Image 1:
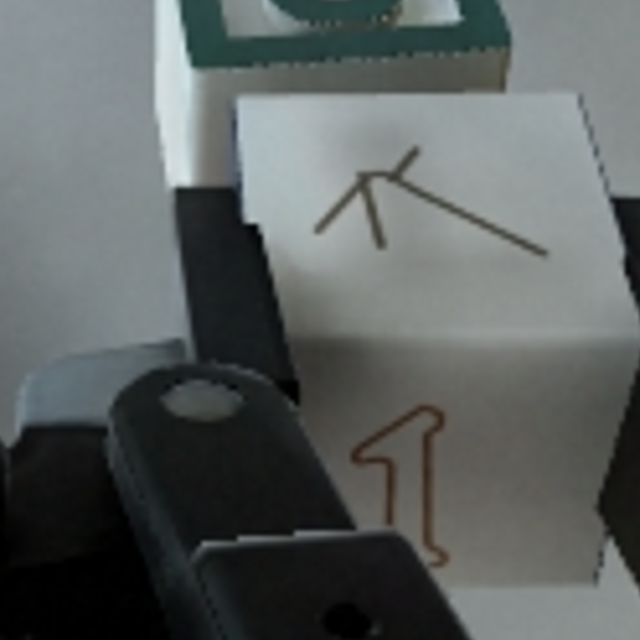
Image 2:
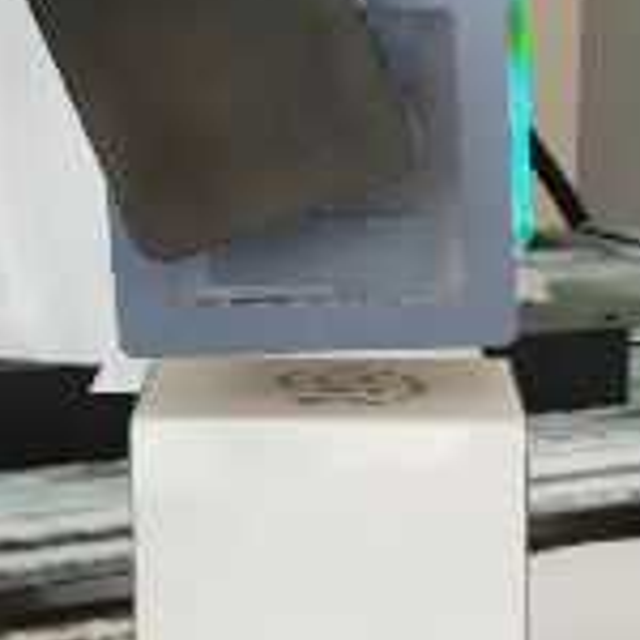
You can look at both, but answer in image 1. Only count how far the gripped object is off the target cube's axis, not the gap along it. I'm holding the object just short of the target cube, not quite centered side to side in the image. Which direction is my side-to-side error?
Rightward.
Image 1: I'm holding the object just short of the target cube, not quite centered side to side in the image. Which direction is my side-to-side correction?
Leftward.
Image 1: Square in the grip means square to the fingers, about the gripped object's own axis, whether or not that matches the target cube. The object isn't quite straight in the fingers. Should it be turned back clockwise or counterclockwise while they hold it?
It should be turned back clockwise, 2 degrees.
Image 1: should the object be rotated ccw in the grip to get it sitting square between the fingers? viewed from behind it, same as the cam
no
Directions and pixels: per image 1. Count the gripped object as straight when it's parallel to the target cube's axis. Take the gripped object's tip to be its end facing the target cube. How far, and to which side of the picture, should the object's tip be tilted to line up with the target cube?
3° to the left
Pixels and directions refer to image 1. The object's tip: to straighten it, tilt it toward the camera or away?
Toward, by 4°.
